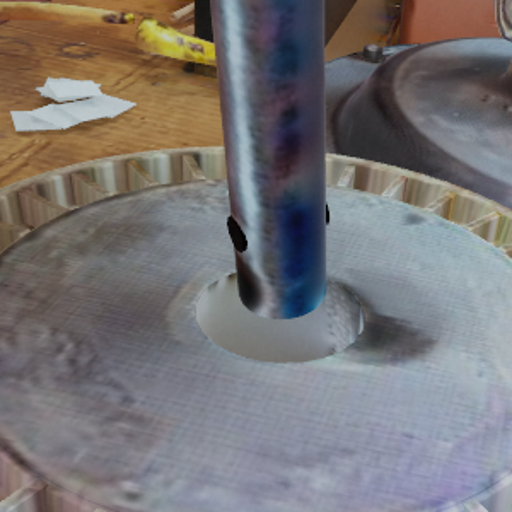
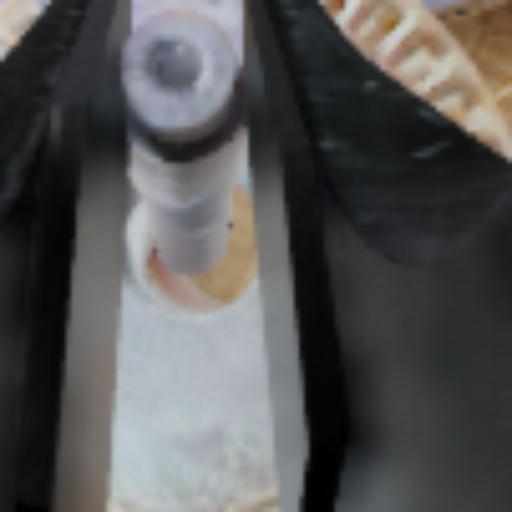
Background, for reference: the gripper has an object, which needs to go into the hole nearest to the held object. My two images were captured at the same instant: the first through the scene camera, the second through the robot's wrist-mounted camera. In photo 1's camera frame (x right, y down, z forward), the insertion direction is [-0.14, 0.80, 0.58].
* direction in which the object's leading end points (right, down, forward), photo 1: [-0.07, 0.71, 0.70]
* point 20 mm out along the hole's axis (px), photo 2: x=180, y=237
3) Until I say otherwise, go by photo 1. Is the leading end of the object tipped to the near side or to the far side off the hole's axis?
far side
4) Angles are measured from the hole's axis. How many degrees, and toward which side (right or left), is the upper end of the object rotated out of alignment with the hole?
4.6° to the left
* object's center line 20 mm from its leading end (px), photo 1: x=277, y=187
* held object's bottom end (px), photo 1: x=282, y=291
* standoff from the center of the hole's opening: 4.3 mm
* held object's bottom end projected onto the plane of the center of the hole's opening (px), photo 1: x=281, y=313
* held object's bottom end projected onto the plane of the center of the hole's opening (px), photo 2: x=193, y=238
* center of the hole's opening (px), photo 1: x=281, y=311
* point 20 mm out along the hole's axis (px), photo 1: x=287, y=202
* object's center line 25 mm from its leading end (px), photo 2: x=189, y=214
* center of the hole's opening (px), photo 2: x=193, y=240
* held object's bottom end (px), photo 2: x=191, y=237
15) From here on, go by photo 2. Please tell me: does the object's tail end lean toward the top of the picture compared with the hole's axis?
yes
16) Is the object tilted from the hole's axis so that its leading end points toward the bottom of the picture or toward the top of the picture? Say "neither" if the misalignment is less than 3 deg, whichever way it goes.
down
